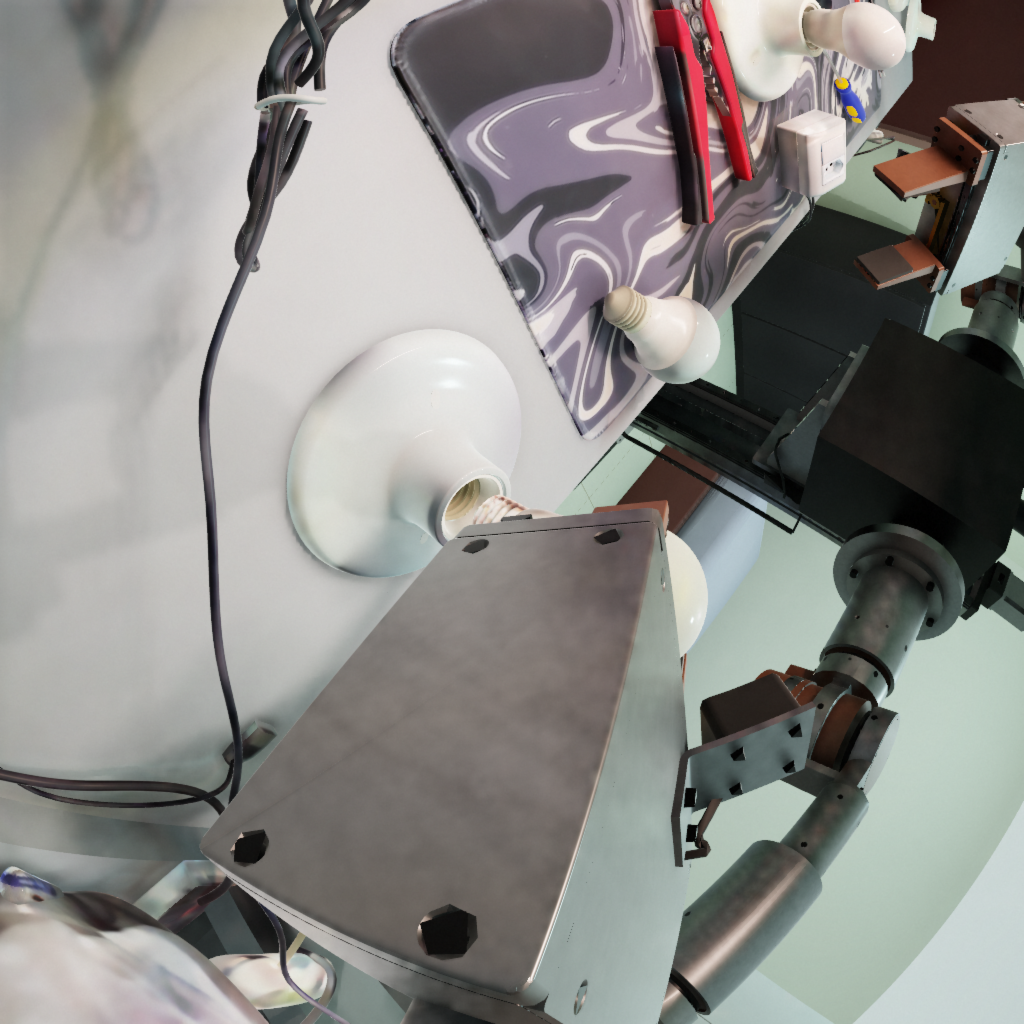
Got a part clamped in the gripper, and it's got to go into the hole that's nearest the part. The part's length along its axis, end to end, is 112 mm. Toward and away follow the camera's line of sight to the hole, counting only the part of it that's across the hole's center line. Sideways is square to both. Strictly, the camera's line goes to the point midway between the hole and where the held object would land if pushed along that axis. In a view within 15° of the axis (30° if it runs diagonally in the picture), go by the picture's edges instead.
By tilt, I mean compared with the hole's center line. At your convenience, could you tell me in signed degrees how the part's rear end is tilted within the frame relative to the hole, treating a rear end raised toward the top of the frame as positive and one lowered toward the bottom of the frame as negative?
+7°
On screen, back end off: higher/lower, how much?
Higher, 7°
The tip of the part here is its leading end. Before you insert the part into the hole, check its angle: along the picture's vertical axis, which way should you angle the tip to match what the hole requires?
Up
